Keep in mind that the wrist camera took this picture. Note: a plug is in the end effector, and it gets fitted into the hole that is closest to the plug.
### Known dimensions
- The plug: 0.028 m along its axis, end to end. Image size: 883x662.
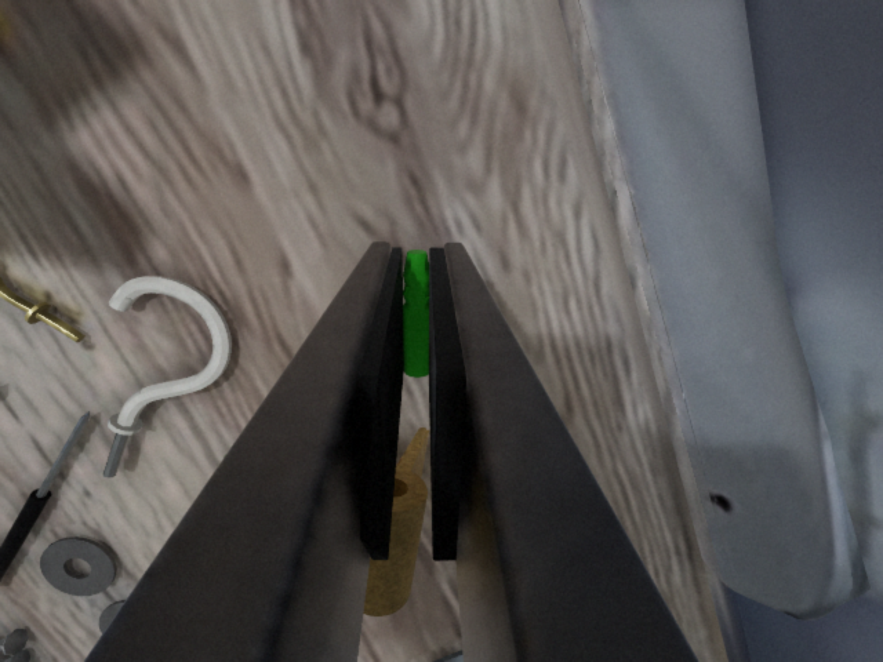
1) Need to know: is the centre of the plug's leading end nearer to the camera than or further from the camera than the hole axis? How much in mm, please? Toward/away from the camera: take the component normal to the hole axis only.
0.1 mm further

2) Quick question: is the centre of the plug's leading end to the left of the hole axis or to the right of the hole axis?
Right

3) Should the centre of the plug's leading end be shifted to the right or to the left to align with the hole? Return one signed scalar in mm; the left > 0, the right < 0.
+1.6

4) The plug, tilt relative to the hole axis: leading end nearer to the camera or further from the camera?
Further

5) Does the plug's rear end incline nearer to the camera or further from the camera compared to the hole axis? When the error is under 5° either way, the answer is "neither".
Nearer

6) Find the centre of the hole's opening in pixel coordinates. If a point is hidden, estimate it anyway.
(392, 487)

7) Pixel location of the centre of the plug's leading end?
(417, 370)

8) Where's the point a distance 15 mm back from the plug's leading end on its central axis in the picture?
(417, 310)

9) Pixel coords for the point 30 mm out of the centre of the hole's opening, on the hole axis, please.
(409, 377)

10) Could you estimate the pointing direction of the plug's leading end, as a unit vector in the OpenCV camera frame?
[-0.02, 0.91, 0.41]

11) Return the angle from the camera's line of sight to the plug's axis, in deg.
60

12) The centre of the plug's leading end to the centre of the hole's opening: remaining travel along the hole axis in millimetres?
32.0 mm

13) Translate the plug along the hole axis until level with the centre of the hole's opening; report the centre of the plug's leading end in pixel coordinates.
(399, 488)

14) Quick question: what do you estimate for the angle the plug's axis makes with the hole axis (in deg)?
13
